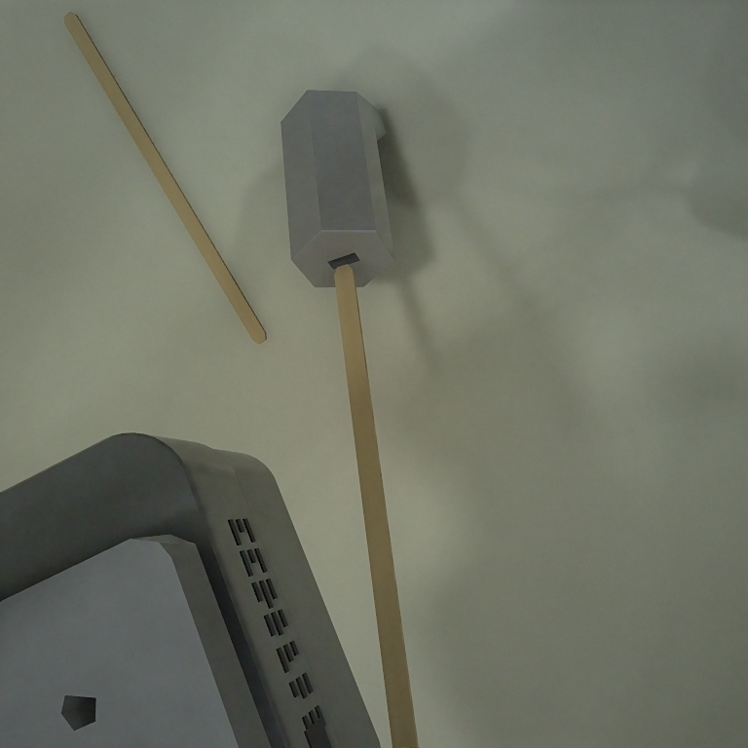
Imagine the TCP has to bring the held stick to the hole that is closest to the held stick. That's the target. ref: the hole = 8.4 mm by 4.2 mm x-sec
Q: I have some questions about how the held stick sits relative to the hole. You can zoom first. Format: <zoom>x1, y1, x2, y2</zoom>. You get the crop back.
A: <zoom>280, 190, 430, 340</zoom>
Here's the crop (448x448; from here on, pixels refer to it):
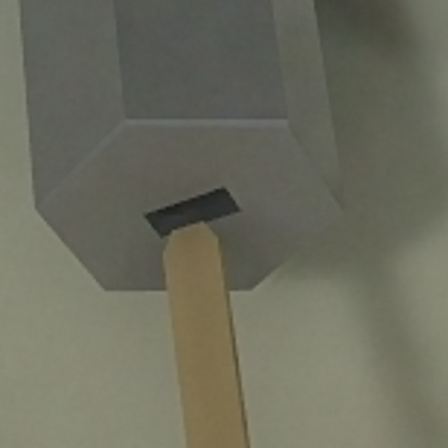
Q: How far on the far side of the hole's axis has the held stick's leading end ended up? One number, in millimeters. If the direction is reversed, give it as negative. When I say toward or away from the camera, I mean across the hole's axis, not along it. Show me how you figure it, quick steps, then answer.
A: Leading end at (190, 229), hole at (192, 212)
Gap along the axis ≈ 1.6 mm
Pushed straight in, it lands at (188, 216)
Its miss has a component of 2.8 px to the far side
Scale that way ≈ 6.49 px/mm
Offset = 2.8 / 6.49 = 0.4 mm
Answer: 0.4
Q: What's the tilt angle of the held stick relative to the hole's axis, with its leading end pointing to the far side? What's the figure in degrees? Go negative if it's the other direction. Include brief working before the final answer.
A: If it were straight, the held stick would be seen about 53° from end-on
It's seen about 58° from end-on
Its back end leans 58 - 53 = 5° to the far side, so its leading end points to the near side
Answer: -5
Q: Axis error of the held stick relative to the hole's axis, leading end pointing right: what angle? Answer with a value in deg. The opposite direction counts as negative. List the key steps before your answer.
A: Leading end at (190, 229)
10 mm back along its center line: (202, 321)
If it were straight, that would be at (200, 317)
The difference has a component of 1.3 px right
At about 10.92 px/mm, that's 1.3 / 10.92 = 0.1 mm
Its back end leans asin(0.1 / 10) = 1° that way, so its leading end points left
Answer: -1
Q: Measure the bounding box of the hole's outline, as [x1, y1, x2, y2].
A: [142, 186, 241, 238]
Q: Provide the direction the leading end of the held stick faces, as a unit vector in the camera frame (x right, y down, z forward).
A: [-0.13, -0.90, 0.41]
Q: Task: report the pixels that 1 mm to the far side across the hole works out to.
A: 6.5
